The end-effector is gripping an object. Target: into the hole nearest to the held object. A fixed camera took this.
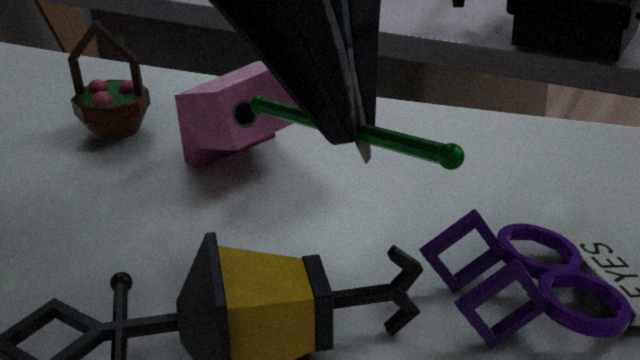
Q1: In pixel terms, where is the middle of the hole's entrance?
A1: [245, 113]
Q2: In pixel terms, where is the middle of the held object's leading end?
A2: [254, 103]
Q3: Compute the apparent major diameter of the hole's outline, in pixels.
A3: 23 px
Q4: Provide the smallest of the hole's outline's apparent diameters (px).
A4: 20 px
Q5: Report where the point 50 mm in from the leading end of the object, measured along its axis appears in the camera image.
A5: [370, 134]
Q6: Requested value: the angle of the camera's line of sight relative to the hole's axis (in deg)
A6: 28°
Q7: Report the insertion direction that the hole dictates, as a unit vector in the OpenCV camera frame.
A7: [-0.56, -0.06, 0.83]
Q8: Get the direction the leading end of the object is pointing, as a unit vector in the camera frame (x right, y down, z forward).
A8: [-0.59, -0.22, 0.78]
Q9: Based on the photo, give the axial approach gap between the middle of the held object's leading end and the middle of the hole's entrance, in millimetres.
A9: 6.7 mm
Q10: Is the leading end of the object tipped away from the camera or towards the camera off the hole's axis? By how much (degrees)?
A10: Towards, 2°
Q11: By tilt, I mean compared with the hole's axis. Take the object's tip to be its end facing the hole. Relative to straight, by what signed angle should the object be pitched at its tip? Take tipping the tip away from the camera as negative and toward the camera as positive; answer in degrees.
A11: -2°
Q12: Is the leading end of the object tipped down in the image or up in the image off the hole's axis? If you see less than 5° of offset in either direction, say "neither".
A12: Up
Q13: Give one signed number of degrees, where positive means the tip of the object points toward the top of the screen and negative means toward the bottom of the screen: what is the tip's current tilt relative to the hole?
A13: 9
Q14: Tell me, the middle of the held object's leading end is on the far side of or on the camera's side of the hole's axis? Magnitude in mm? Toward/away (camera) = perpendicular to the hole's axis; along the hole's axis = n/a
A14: Camera's side, 0.5 mm
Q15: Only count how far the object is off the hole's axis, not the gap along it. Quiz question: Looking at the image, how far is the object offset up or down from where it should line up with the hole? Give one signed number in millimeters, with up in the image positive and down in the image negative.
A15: +2.7 mm
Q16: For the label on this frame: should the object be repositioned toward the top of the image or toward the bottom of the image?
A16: Bottom
